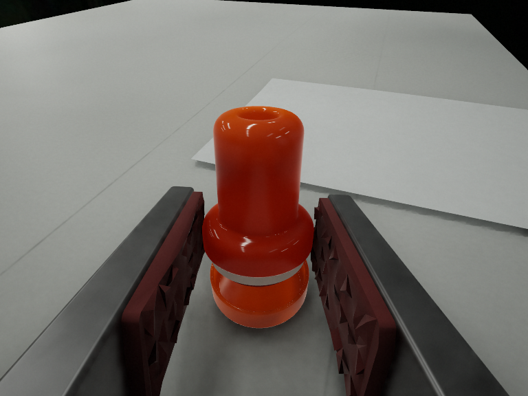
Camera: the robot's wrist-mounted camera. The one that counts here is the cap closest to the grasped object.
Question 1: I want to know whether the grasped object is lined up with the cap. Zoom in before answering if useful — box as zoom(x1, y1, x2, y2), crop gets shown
zoom(100, 40, 410, 350)
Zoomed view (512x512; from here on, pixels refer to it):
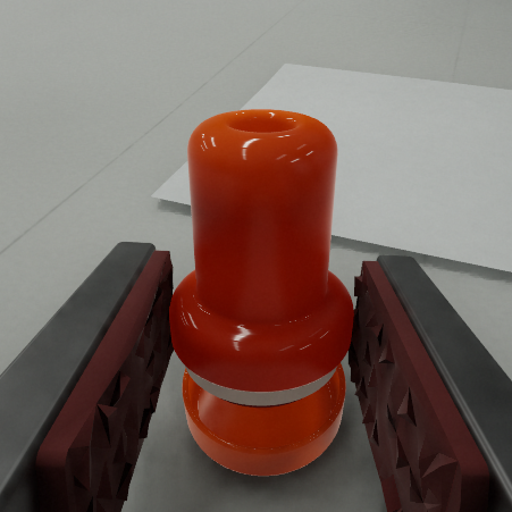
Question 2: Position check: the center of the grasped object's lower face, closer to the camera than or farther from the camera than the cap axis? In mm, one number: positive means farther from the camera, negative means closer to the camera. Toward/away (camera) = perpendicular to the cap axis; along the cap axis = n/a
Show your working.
Bottom at (261, 358), cap at (264, 377)
Gap along the axis ≈ 4.1 mm
Pushed straight on, it lands at (261, 375)
Its miss has a component of 2.1 px farther from the camera
Scale that way ≈ 5.25 px/mm
Offset = 2.1 / 5.25 = 0.4 mm
Answer: +0.4
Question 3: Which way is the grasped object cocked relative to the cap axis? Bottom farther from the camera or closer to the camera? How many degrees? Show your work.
Bottom at (261, 358)
30 mm back along its center line: (262, 166)
If it were straight, that would be at (259, 185)
The difference has a component of 22.7 px farther from the camera
At about 4.37 px/mm, that's 22.7 / 4.37 = 5.2 mm
Its tail end leans asin(5.2 / 30) = 10° that way, so its bottom points closer to the camera
Answer: 10° closer
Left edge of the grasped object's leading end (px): (188, 358)
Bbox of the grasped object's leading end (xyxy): [187, 315, 334, 413]
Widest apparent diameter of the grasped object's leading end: 147 px
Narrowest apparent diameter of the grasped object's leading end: 98 px
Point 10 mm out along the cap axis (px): (263, 333)
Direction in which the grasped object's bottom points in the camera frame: [-0.01, 0.87, 0.50]
